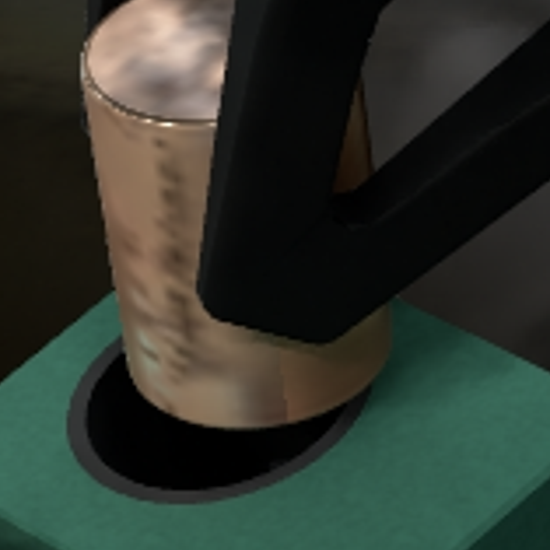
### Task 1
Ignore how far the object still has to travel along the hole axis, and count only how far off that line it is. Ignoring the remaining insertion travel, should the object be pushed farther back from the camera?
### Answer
No.
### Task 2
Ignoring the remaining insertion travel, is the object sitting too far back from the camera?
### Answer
Yes.
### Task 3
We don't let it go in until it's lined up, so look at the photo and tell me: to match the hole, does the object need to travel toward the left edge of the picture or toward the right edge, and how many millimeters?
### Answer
Toward the left edge, 5.1 mm
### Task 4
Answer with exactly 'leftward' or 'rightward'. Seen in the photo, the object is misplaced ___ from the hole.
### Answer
rightward
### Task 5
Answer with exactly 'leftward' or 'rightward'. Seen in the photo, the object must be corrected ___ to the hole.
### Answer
leftward
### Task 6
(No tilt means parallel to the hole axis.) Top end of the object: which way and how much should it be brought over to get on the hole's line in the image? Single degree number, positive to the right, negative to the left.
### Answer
-8°
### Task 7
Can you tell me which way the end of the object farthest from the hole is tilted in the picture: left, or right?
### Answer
Right
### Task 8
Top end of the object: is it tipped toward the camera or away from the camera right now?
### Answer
away
